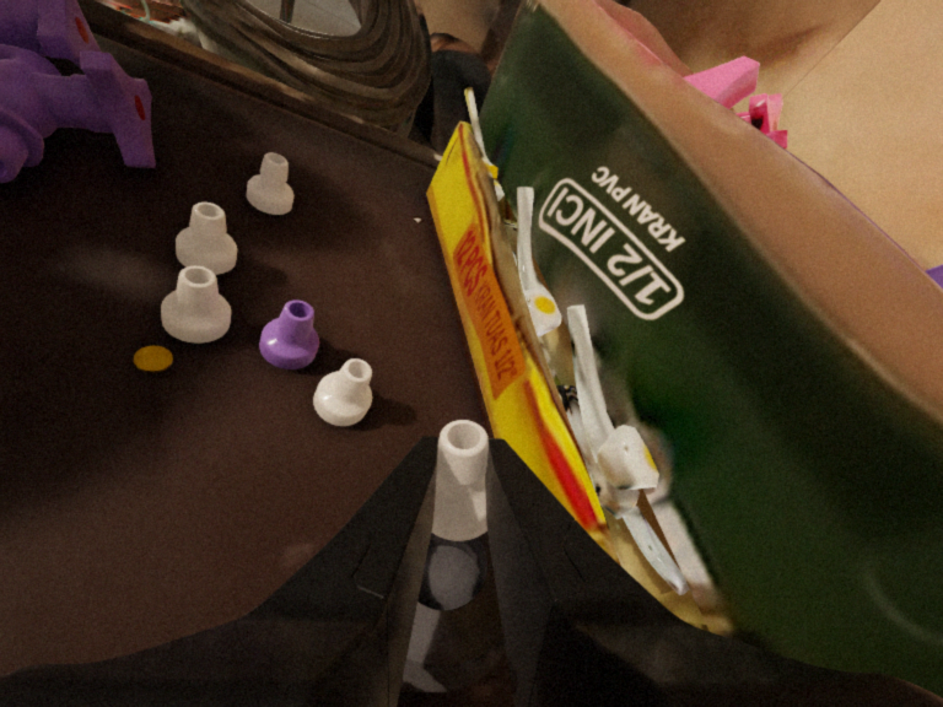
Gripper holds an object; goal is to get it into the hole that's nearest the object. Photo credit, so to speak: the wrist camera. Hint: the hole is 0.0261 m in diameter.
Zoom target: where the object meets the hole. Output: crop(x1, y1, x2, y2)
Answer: crop(310, 400, 570, 660)
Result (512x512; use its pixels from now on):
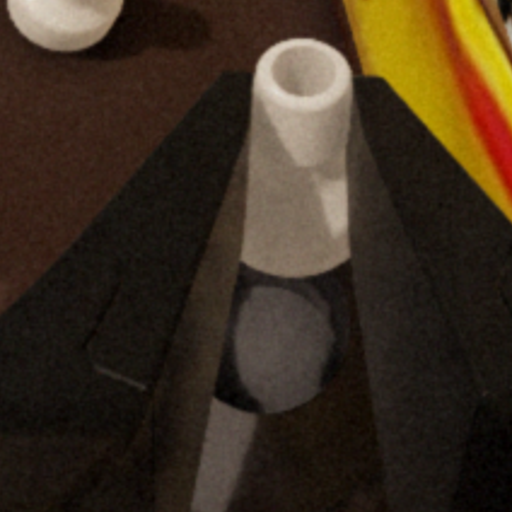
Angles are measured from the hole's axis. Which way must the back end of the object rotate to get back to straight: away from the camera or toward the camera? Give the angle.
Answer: Toward the camera, 2°
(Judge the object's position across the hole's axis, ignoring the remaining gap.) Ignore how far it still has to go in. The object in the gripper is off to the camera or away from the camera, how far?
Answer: Away from the camera, 8.8 mm.
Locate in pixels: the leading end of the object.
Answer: (292, 198)
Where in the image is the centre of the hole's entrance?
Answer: (266, 318)
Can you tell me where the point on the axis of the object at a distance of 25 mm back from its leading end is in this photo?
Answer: (302, 87)
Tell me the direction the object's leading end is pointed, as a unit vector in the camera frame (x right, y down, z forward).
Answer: [-0.07, 0.80, 0.60]
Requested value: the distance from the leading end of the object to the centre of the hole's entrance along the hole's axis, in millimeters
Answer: 19.6 mm
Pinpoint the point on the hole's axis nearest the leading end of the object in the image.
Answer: (270, 255)
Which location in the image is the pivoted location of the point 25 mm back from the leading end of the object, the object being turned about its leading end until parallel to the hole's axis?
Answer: (302, 92)
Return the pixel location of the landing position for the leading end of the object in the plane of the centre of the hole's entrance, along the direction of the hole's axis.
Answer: (285, 264)
